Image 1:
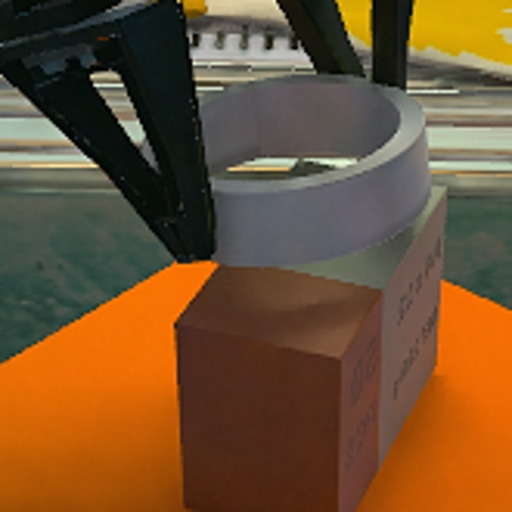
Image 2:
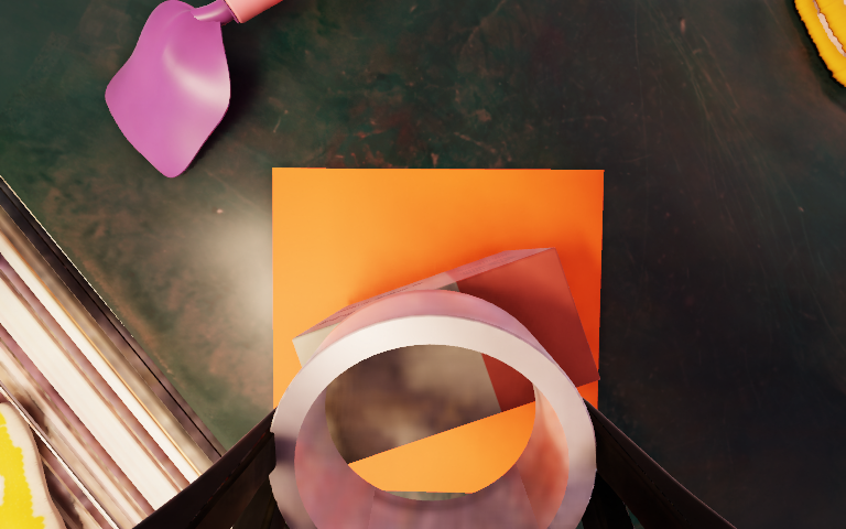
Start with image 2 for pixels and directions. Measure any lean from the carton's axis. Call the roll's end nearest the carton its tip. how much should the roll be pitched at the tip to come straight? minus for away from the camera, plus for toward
-8°
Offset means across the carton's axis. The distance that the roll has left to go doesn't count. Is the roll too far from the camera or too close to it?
Too far from the camera, by 14.6 mm.
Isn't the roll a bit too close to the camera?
No
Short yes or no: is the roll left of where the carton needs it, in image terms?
Yes
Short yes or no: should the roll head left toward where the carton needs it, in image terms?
No
